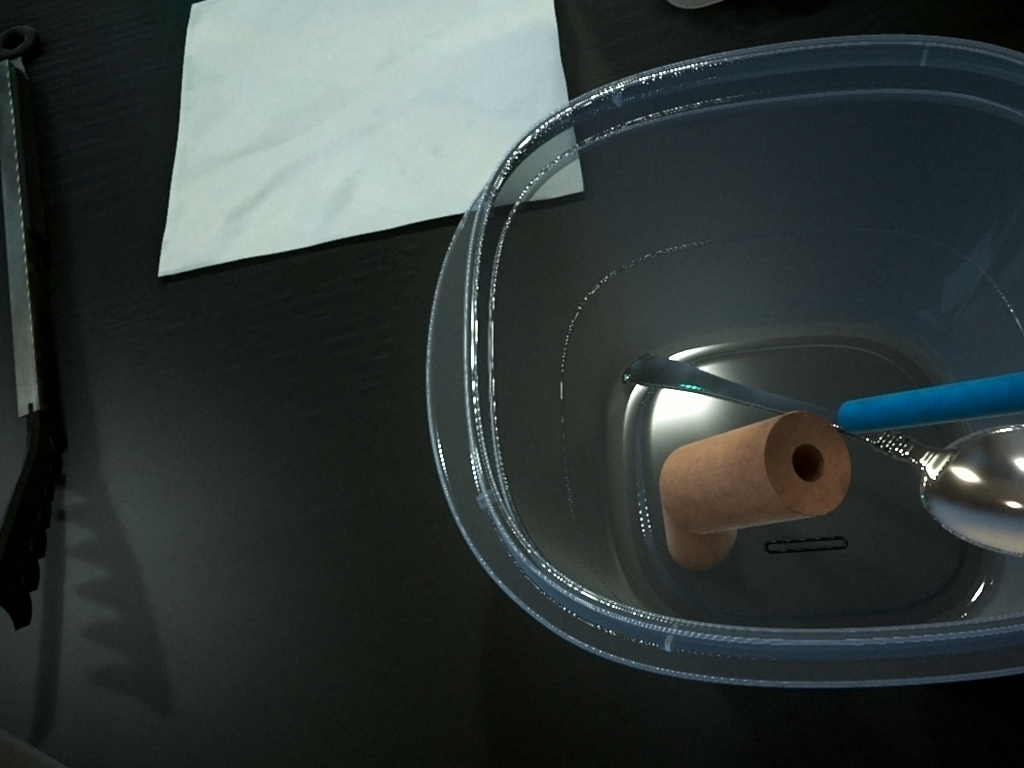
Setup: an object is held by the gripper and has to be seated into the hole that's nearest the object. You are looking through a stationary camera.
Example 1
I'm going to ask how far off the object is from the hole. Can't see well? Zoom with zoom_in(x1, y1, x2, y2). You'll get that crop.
zoom_in(740, 370, 940, 570)
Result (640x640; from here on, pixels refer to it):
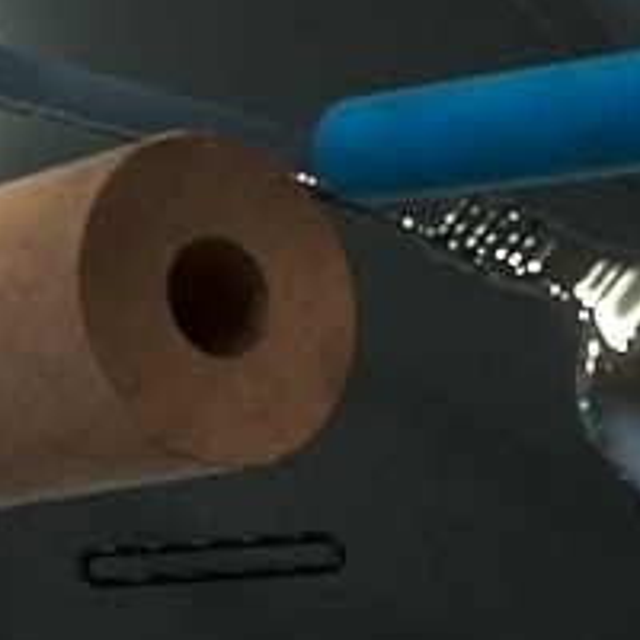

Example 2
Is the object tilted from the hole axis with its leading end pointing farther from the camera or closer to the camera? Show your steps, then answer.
If it were straight, the object would be seen about 42° from end-on
It's seen about 44° from end-on
Its back end leans 44 - 42 = 2° farther from the camera, so its leading end points closer to the camera
Final answer: closer

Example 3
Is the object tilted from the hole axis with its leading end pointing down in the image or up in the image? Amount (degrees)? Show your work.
Leading end at (346, 153)
20 mm back along its center line: (577, 120)
If it were straight, that would be at (562, 92)
The difference has a component of 30.6 px down in the image
At about 16.24 px/mm, that's 30.6 / 16.24 = 1.9 mm
Its back end leans asin(1.9 / 20) = 5° that way, so its leading end points up in the image
Final answer: 5 deg up

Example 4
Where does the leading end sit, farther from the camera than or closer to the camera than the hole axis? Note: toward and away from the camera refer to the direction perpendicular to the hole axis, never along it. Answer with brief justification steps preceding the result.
Leading end at (346, 153), hole at (218, 296)
Gap along the axis ≈ 8.1 mm
Pushed straight in, it lands at (269, 175)
Its miss has a component of 82.9 px farther from the camera
Scale that way ≈ 11.51 px/mm
Offset = 82.9 / 11.51 = 7.2 mm
Final answer: farther
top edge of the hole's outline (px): (200, 236)
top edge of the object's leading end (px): (334, 101)
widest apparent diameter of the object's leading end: 107 px
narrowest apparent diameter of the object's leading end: 81 px
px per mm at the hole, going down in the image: 14.7
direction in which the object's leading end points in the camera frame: [-0.41, 0.13, 0.90]
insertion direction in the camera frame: [-0.36, 0.22, 0.90]
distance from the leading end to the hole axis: 10.2 mm
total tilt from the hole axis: 6 deg
